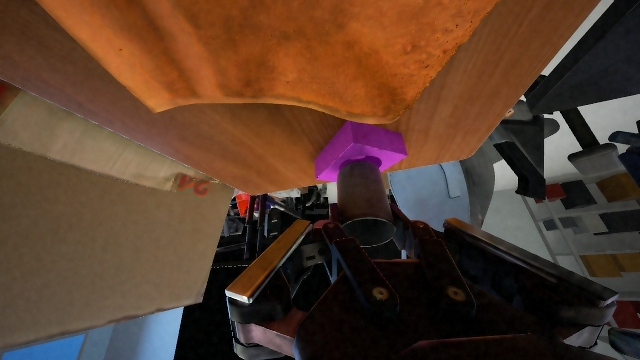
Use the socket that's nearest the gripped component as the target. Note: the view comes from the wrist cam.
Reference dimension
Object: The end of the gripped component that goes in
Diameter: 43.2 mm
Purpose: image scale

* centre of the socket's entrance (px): (360, 166)
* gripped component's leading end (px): (358, 177)
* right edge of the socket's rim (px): (381, 162)
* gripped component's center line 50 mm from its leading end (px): (364, 220)
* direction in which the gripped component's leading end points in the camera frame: [0.05, -0.71, 0.70]
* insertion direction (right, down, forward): [-0.05, -0.92, 0.40]
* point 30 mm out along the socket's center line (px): (364, 193)
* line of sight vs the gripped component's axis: 45 degrees
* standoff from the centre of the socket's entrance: 14.3 mm
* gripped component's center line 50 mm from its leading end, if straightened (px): (366, 228)
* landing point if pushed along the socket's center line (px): (356, 164)
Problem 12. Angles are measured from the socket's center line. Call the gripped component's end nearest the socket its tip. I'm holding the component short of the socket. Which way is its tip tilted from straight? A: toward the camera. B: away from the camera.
B
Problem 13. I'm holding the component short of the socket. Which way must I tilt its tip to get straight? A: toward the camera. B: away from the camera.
A
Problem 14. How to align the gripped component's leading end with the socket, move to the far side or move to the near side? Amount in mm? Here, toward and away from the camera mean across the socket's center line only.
Unclear from this view: somewhere between 2.0 mm to the far side and 13.0 mm to the far side. I'd look again from closer, or from another side.
